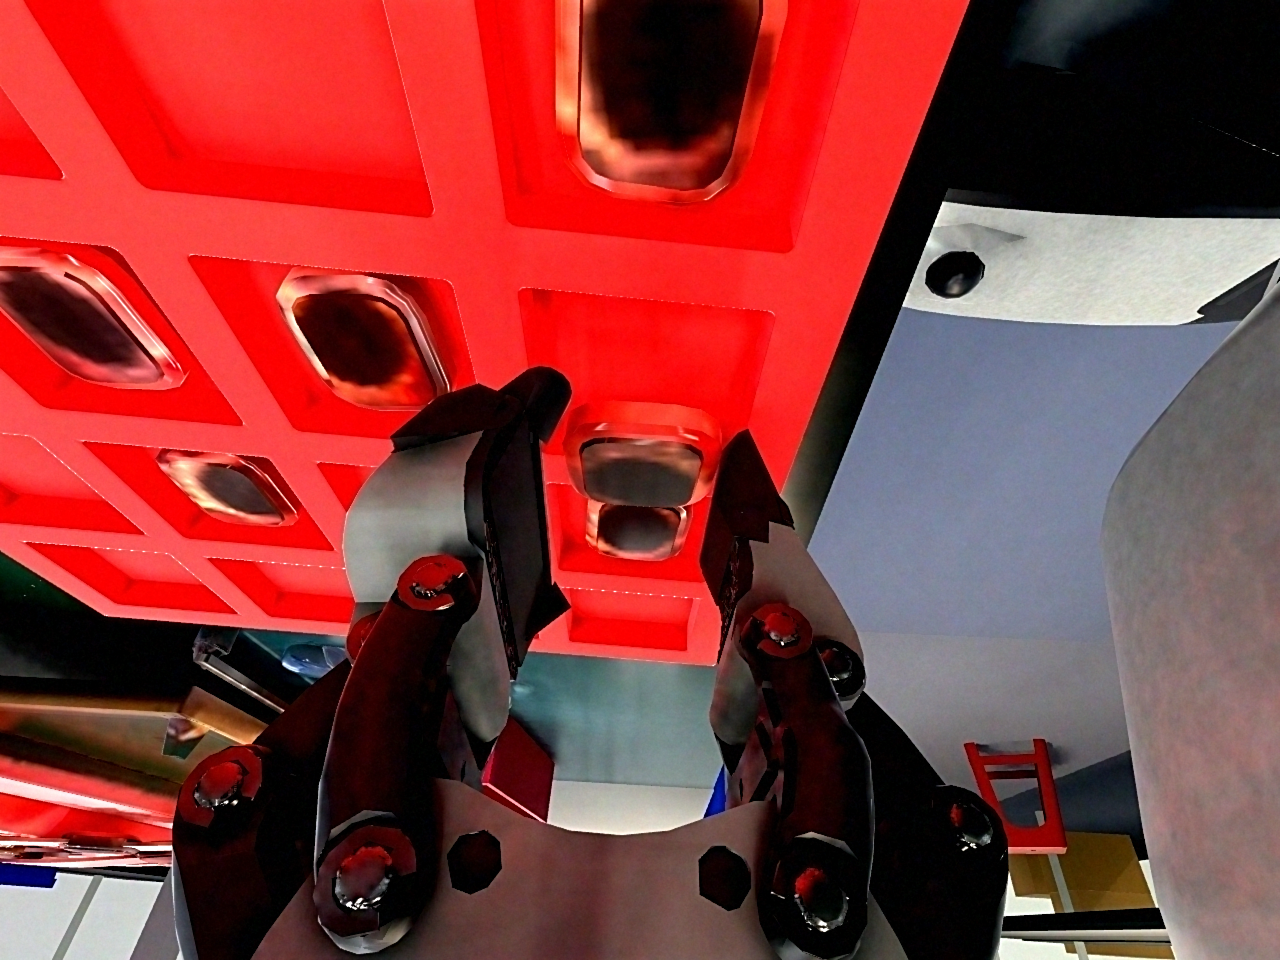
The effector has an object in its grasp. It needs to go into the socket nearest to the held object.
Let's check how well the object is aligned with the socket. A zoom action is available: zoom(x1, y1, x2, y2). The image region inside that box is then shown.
zoom(370, 210, 790, 630)
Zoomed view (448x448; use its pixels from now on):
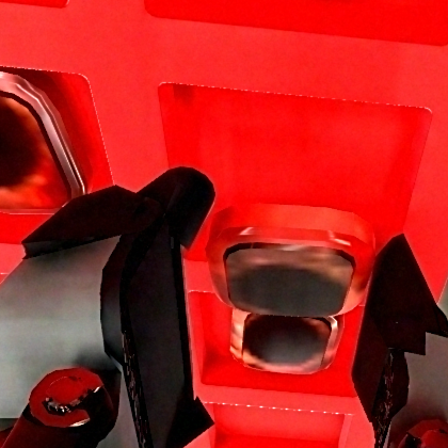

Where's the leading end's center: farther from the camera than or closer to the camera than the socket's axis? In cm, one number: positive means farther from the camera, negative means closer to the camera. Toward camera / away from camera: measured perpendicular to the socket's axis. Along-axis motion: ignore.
0.3

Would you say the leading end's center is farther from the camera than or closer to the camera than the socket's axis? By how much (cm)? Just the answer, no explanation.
0.3 cm farther

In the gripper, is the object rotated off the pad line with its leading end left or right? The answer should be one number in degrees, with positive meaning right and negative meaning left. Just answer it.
0

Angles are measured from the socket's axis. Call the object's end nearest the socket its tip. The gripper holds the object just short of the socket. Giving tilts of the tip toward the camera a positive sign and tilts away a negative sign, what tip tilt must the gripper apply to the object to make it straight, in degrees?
-12°

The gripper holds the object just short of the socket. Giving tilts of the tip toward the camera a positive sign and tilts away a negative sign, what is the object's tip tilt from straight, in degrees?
+12°

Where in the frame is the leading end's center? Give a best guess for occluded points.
x=290, y=245

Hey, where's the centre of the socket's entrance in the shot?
x=290, y=195

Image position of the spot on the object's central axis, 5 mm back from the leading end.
x=289, y=266

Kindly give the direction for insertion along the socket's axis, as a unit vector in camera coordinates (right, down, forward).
[0.06, -0.80, 0.60]

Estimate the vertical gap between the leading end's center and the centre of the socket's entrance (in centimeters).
1.2

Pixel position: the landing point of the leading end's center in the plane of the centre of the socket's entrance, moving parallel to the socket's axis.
x=293, y=206
